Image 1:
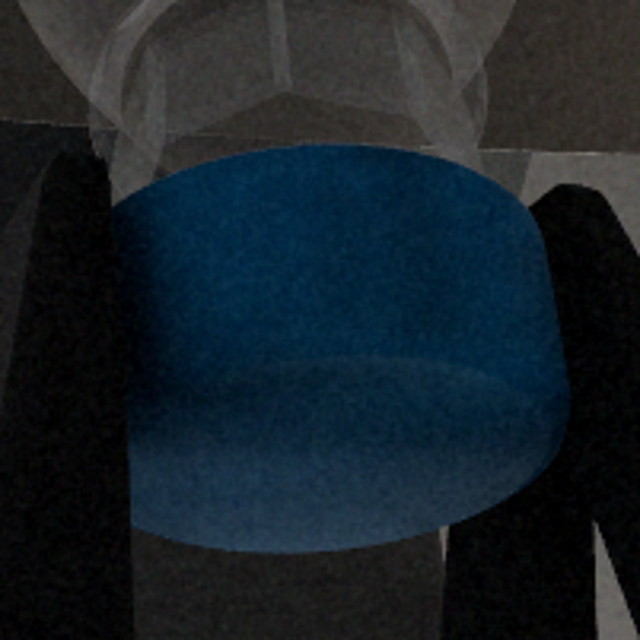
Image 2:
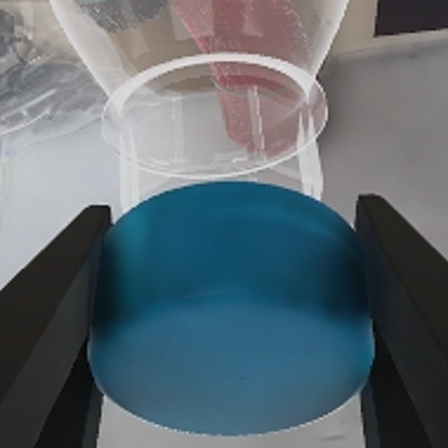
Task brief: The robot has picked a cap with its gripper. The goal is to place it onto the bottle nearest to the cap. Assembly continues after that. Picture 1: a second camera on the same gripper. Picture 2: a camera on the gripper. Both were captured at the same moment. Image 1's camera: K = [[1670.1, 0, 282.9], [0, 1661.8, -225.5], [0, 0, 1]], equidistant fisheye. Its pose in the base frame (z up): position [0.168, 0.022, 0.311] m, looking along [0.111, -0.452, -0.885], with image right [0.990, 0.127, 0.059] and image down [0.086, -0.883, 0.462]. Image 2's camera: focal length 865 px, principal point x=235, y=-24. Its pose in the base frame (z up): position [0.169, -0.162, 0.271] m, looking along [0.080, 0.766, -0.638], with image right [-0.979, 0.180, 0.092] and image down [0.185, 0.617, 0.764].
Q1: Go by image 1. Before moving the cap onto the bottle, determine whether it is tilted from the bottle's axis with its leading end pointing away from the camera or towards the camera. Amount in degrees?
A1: towards, 13°
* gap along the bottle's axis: 7 mm
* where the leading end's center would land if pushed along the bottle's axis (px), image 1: x=298, y=214
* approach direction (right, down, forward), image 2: [-0.09, -0.76, 0.64]
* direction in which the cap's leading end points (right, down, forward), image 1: [-0.07, -0.65, 0.75]
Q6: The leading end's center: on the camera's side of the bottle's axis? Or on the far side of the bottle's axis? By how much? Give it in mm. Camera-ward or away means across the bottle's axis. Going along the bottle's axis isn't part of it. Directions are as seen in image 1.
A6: camera's side, 1 mm
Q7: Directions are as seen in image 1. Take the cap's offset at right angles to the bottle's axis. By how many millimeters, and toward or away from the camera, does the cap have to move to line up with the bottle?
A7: 1 mm away from the camera.
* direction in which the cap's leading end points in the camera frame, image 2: [-0.01, -0.61, 0.79]
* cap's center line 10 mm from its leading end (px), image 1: x=317, y=409
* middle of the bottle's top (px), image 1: x=300, y=221
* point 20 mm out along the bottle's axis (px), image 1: x=322, y=434
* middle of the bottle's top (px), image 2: x=223, y=209
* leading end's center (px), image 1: x=304, y=280
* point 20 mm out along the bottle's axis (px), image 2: x=237, y=374
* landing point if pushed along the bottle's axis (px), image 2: x=226, y=211
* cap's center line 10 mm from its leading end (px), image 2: x=231, y=339
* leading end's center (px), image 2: x=230, y=263
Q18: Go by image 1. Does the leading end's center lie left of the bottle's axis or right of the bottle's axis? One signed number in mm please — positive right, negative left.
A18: 0
